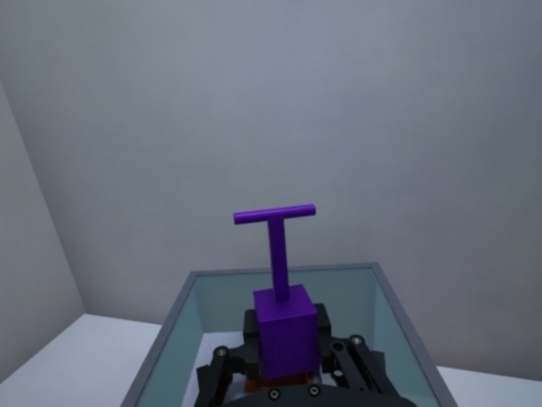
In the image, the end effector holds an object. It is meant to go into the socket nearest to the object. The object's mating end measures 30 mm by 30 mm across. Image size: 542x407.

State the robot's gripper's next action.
Swing the object's top 7° to the near side, pivoting on its leading end. Turn it 10° clockwise, as seen from its top. Move the object 4.9 mm left. Then guide it straight in.

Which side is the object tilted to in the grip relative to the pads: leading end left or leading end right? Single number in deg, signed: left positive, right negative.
0

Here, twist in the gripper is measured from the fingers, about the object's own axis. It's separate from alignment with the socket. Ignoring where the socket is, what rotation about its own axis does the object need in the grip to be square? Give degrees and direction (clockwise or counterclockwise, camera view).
7° clockwise

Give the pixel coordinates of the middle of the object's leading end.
(286, 354)

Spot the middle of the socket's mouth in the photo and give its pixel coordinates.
(278, 361)

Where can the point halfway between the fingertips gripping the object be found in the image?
(285, 322)

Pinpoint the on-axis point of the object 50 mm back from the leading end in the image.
(280, 273)

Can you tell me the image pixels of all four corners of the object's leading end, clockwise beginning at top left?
(258, 341), (305, 333), (320, 369), (264, 380)

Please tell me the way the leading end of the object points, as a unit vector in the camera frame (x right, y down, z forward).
[0.08, 0.97, 0.23]

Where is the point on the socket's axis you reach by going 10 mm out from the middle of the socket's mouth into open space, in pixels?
(277, 348)

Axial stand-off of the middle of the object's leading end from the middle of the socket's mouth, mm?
4.7 mm

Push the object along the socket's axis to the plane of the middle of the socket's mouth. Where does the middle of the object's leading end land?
(287, 360)

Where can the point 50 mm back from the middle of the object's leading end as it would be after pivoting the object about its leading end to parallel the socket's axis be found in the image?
(280, 280)

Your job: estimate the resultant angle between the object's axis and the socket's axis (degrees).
7°

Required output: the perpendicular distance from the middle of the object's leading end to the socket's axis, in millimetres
4.9 mm
